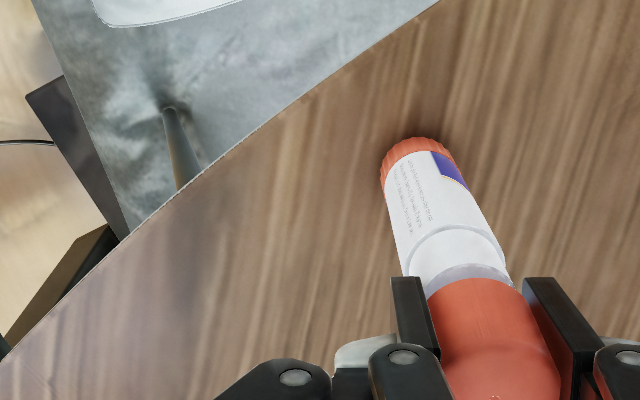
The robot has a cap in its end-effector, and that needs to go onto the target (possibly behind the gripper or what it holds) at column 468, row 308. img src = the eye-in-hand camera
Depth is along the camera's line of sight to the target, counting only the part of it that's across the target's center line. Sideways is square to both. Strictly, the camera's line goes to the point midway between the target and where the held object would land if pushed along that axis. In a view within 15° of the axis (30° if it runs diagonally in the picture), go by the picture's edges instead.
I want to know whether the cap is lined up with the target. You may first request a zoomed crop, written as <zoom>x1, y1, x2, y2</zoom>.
<zoom>350, 150, 600, 400</zoom>
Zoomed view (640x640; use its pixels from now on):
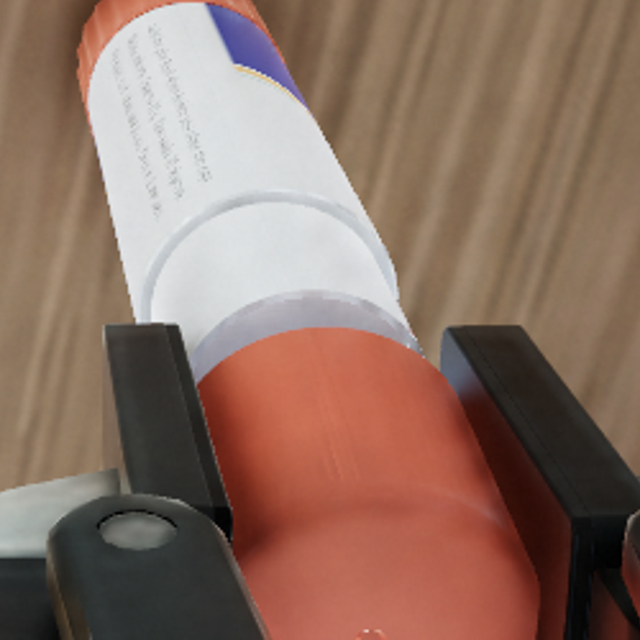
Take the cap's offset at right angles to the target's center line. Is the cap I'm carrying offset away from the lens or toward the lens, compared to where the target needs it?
It's offset away from the lens.
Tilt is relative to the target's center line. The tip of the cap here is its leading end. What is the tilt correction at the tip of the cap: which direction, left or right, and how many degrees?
Left, 2°
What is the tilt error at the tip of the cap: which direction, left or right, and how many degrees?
Right, 2°
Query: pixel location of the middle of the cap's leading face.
x=317, y=460
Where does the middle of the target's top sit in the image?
x=303, y=405
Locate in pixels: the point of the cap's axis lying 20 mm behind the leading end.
x=357, y=596
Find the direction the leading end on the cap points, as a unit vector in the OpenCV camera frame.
[0.04, -0.36, 0.93]
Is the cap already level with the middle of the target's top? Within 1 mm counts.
no
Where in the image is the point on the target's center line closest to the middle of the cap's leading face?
x=313, y=431
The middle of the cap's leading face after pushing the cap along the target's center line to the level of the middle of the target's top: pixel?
x=307, y=433
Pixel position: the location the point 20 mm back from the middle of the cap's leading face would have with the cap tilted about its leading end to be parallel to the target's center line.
x=368, y=594
